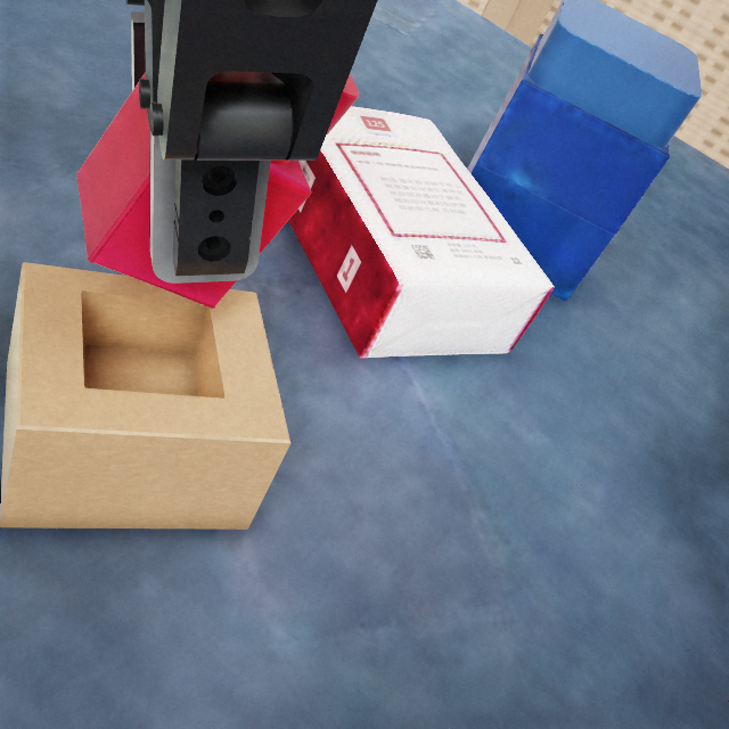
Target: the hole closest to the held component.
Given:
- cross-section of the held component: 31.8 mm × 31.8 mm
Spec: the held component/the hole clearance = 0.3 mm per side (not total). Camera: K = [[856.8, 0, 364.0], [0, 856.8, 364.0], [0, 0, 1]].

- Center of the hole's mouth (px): (151, 343)
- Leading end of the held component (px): (145, 241)
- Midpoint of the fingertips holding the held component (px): (192, 193)
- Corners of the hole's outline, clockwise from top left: (81, 290), (209, 305), (225, 398), (84, 388)
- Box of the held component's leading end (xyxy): [75, 172, 214, 310]
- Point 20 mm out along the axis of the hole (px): (170, 282)
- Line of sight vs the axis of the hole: 47 degrees
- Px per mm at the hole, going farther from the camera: 2.8
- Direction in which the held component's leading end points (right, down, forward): [-0.64, 0.63, 0.44]
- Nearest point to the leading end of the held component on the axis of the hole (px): (172, 274)
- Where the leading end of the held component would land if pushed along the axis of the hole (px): (126, 311)
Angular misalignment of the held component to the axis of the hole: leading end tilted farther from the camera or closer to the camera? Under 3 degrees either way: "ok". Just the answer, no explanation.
Closer
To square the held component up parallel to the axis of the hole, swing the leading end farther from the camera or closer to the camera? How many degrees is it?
Farther, 6 degrees
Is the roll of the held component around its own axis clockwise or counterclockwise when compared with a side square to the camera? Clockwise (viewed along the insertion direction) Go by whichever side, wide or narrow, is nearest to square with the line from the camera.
Counterclockwise
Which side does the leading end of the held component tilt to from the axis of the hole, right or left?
Left
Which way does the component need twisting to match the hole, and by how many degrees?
Clockwise, 3°
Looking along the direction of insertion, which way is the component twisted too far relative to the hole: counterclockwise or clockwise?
counterclockwise
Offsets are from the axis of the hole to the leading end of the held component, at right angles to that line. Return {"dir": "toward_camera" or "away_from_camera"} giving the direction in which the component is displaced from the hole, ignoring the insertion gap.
{"dir": "away_from_camera"}
